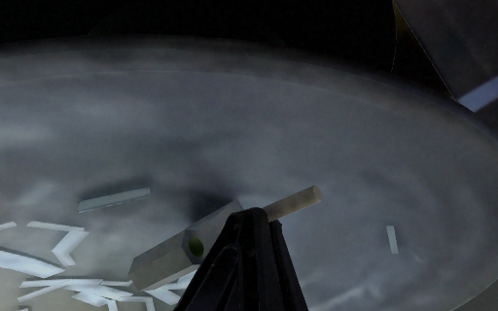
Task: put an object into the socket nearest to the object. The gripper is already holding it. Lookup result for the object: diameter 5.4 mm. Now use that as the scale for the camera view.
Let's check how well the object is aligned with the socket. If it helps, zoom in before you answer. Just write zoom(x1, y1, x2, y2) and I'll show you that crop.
zoom(140, 151, 300, 311)
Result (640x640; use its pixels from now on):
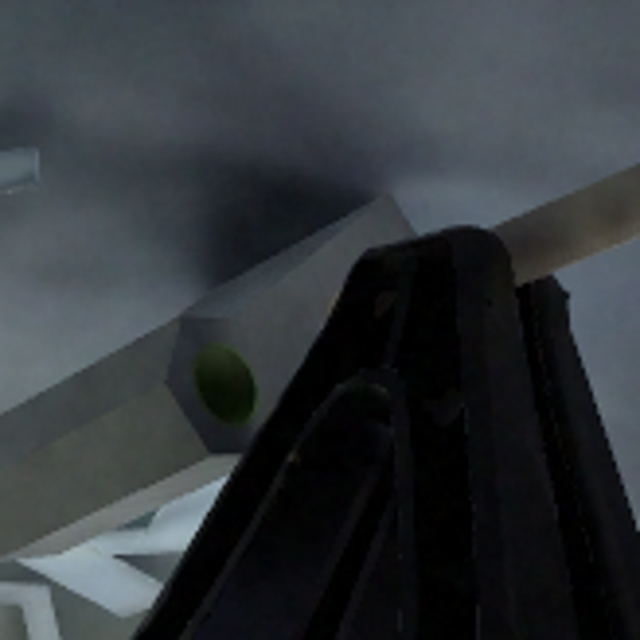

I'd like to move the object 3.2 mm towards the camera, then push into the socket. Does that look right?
Not yet. Tilt the object's tail end 3° up in the image, pivoting on its leading end. Then make that move, and slide it straight in.
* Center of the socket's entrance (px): [226, 384]
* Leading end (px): [347, 322]
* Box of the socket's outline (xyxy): [196, 346, 255, 423]
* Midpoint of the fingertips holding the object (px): [457, 263]
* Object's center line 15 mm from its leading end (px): [481, 265]
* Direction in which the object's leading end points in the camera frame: [-0.77, 0.41, 0.49]

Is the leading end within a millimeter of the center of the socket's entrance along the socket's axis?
No
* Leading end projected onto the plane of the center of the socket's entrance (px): [248, 373]
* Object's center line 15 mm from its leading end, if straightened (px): [477, 256]
